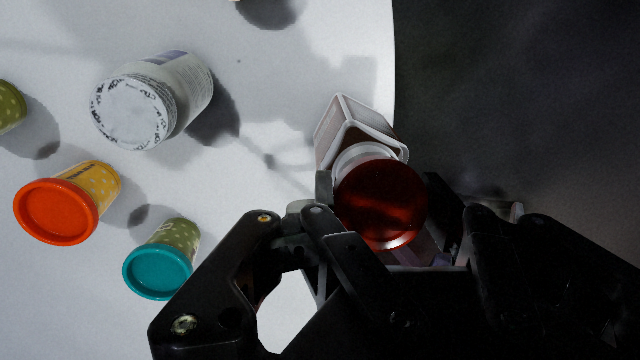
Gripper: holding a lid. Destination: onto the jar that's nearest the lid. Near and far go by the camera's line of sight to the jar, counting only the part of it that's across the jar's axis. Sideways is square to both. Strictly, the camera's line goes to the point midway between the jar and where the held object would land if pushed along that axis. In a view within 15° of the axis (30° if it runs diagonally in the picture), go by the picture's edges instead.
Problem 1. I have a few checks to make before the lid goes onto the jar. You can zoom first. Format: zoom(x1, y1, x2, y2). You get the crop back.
zoom(320, 130, 470, 280)
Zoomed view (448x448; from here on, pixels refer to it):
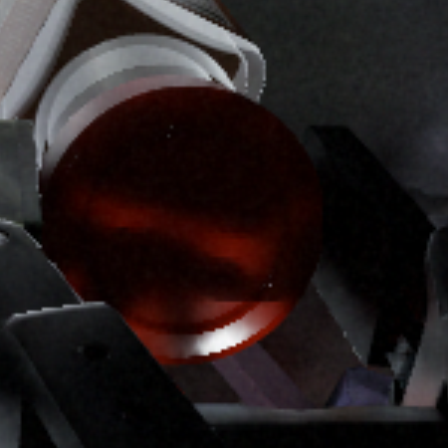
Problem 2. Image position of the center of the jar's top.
[151, 168]
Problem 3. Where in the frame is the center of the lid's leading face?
[166, 209]
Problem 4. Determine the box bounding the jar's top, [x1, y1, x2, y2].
[41, 65, 260, 263]
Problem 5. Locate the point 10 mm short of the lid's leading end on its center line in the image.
[179, 224]
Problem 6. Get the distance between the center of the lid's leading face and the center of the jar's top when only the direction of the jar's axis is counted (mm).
11
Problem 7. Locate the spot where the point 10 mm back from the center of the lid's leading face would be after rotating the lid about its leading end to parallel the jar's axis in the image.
[178, 240]
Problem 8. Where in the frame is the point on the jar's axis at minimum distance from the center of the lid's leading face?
[162, 198]
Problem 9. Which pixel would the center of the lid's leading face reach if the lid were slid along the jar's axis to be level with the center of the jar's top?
[154, 179]
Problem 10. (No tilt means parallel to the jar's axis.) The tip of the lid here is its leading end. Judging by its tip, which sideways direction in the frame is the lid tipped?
Left
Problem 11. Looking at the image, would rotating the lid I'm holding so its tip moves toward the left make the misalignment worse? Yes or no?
Yes
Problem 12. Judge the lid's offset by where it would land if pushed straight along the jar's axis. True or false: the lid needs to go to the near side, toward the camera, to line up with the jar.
True
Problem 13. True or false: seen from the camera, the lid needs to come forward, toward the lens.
True
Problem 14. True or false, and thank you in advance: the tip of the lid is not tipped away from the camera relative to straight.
False
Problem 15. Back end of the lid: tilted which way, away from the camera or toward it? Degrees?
Toward the camera, 14°
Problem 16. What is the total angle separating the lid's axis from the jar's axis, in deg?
16
